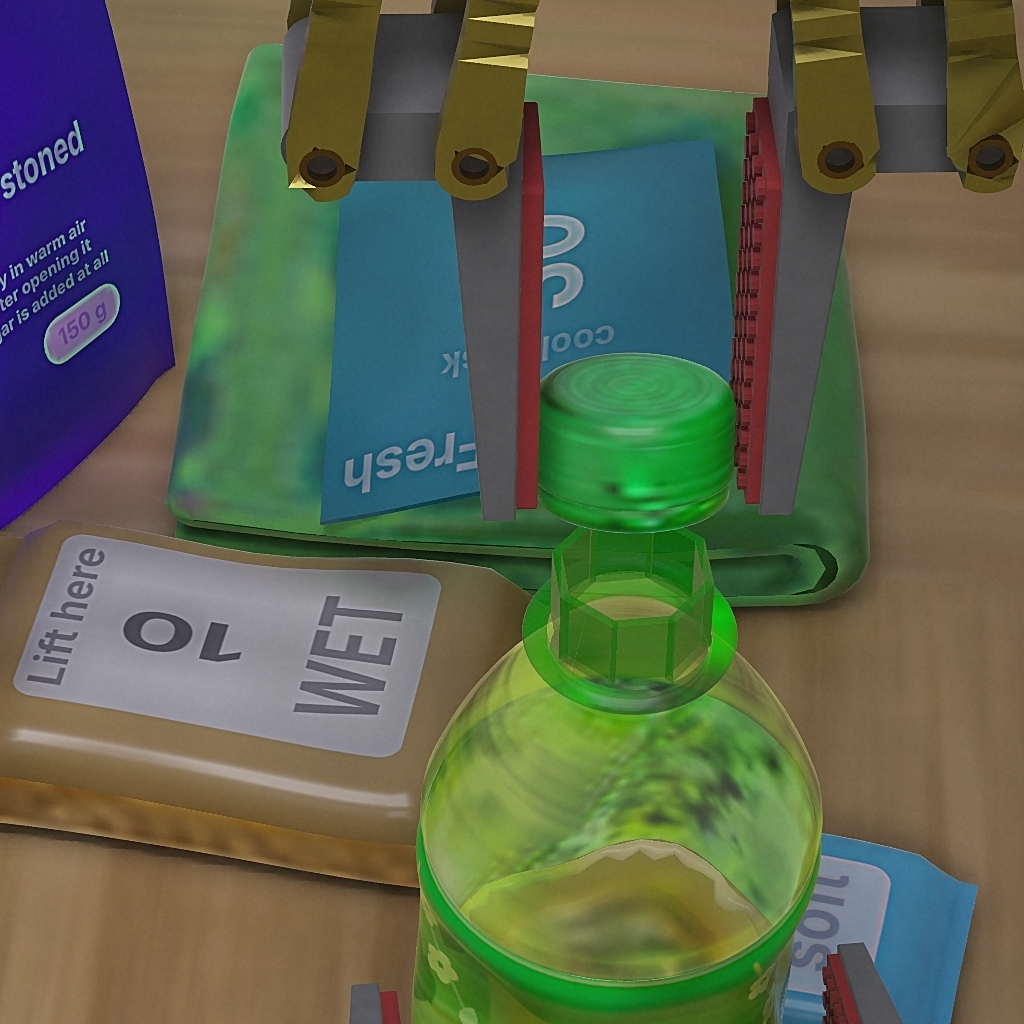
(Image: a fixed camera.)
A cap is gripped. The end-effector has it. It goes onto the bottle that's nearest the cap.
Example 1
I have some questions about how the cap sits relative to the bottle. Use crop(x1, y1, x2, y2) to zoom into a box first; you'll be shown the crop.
crop(450, 270, 850, 670)
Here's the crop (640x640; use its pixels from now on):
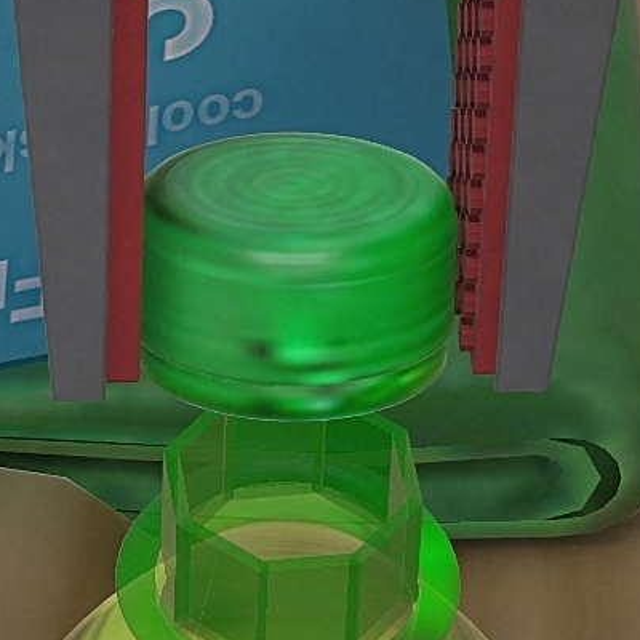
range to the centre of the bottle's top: 56.2 cm
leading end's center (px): (291, 358)
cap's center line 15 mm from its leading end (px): (293, 205)
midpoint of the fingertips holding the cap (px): (294, 289)
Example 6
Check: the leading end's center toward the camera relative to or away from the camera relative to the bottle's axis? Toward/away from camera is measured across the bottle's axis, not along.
away
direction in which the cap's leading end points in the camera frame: [0.00, 0.91, 0.42]
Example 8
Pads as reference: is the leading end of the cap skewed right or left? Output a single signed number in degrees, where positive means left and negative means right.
0
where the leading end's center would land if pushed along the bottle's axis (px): (287, 459)
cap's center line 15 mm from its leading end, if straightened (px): (297, 240)
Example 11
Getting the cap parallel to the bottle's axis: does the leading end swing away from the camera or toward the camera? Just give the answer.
away
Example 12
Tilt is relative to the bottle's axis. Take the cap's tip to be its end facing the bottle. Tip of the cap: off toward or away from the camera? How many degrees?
Toward, 21°
